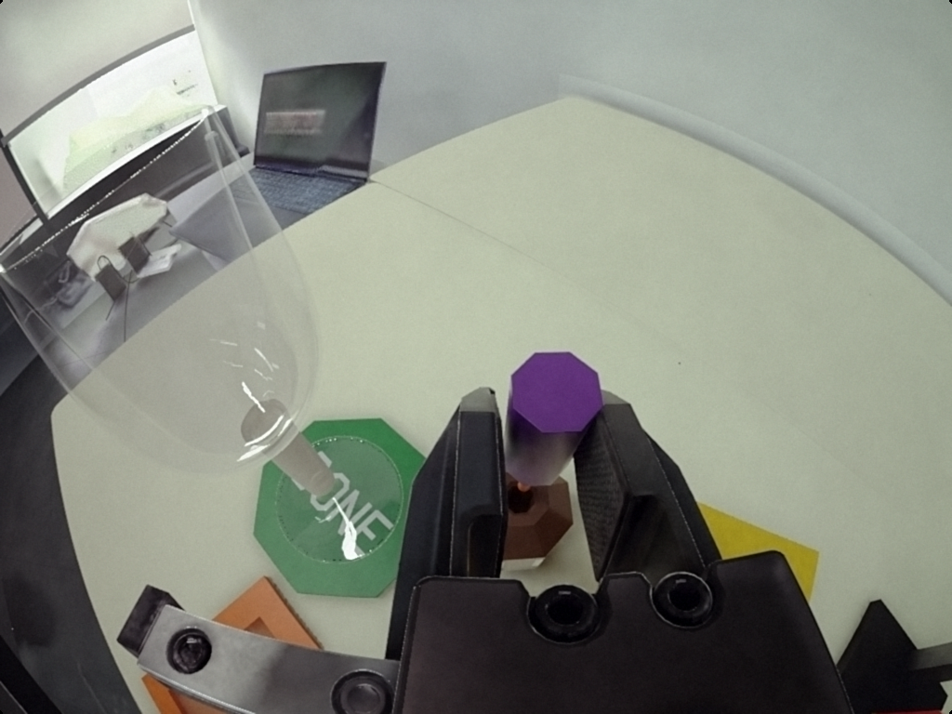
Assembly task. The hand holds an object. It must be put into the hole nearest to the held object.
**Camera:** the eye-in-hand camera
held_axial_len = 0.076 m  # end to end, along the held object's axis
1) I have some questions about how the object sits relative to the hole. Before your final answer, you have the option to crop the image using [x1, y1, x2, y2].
[480, 440, 580, 540]
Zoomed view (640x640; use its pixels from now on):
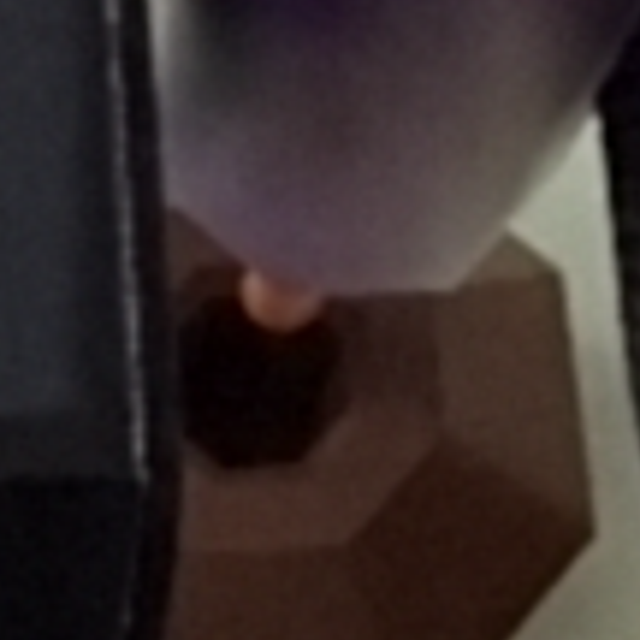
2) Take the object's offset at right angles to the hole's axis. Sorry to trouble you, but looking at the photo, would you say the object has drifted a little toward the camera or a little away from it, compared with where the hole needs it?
away
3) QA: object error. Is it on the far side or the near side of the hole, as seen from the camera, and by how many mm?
Far side, 2.3 mm
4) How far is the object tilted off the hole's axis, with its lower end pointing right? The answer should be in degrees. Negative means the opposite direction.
-2
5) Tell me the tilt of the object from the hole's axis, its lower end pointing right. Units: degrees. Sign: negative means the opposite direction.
-2
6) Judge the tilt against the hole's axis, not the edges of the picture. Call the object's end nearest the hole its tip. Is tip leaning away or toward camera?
away
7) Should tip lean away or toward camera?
toward
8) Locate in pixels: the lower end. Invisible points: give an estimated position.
(280, 299)
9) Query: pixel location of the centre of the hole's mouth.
(255, 371)
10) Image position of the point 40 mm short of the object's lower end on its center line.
(363, 70)
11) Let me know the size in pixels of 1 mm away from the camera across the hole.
15.8
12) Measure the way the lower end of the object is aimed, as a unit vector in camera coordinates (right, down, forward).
[0.02, 0.54, 0.84]
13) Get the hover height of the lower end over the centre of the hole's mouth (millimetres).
7.4 mm
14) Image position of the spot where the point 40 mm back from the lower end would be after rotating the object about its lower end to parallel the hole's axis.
(351, 1)
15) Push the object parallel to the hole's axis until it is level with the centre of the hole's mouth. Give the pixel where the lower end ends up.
(270, 338)
